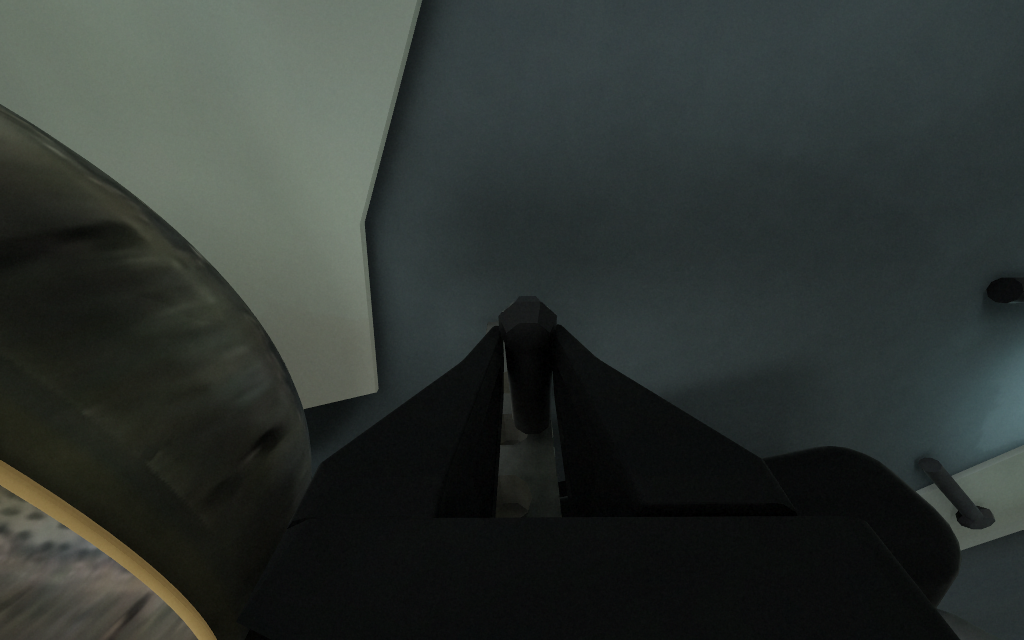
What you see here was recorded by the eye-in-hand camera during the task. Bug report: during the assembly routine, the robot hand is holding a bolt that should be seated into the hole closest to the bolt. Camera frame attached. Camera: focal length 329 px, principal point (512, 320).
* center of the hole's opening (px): (509, 428)
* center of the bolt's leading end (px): (531, 417)
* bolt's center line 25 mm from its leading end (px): (530, 376)
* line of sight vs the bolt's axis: 36 deg
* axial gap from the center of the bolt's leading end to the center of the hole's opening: 6 mm

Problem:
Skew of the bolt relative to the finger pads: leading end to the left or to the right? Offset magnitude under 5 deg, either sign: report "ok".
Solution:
ok

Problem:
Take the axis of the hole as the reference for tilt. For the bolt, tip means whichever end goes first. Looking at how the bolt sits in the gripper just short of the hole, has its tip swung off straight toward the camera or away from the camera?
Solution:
Its tip has swung 9° away from the camera.

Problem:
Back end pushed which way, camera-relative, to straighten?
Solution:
Away from the camera.

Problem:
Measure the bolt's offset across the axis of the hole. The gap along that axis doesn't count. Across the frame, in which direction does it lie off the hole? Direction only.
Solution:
right

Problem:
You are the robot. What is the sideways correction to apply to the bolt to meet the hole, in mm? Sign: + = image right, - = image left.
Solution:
-10 mm

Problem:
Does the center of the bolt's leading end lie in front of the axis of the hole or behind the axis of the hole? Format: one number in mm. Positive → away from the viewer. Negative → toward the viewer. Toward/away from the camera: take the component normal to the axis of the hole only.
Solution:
-1
